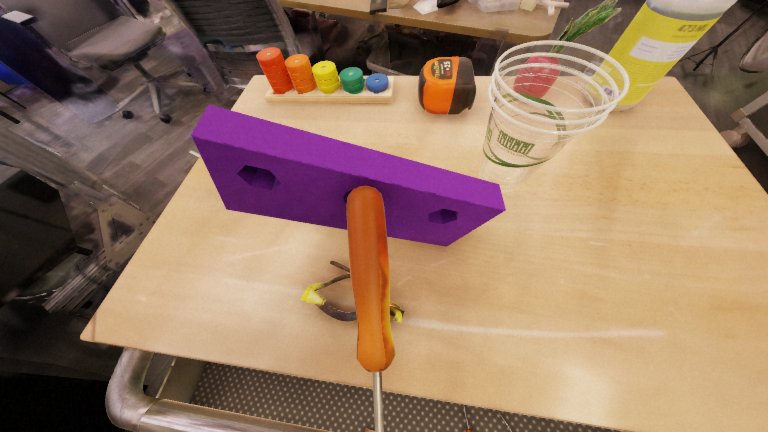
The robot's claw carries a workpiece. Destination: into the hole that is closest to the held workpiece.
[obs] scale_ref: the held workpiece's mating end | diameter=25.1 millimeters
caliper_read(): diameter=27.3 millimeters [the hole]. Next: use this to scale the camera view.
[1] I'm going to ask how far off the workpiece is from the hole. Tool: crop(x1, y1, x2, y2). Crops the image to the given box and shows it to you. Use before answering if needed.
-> crop(250, 90, 480, 320)
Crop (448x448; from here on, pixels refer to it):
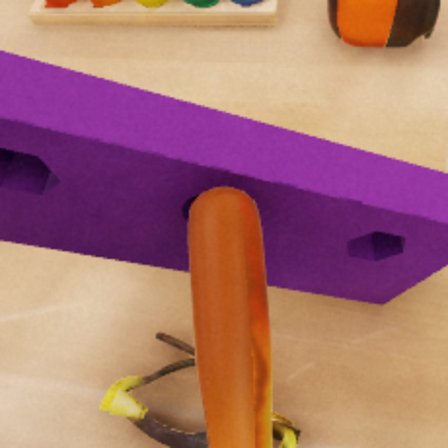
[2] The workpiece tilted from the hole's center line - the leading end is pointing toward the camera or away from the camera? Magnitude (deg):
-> toward, 16.1 degrees
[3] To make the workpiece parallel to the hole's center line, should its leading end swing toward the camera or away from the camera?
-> away
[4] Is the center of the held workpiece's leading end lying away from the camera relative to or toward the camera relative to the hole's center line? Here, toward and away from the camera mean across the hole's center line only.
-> toward
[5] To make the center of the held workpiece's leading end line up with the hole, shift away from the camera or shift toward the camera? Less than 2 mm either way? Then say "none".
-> away
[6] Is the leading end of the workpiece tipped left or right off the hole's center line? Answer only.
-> left
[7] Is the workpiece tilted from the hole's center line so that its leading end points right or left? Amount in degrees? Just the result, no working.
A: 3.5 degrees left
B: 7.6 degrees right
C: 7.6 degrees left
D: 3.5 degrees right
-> C
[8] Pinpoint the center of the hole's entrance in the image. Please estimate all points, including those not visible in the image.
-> (217, 214)
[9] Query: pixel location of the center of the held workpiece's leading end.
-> (222, 190)
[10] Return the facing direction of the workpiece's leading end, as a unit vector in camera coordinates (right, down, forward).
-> [-0.07, -0.98, 0.21]
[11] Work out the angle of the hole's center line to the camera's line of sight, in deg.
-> 57.4 degrees
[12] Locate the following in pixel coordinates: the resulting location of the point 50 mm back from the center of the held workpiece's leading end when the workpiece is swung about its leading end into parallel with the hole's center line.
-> (211, 328)
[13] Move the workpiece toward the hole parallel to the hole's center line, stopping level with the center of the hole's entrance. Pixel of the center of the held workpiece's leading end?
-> (223, 185)
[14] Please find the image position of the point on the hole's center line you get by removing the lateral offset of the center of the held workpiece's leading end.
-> (216, 218)
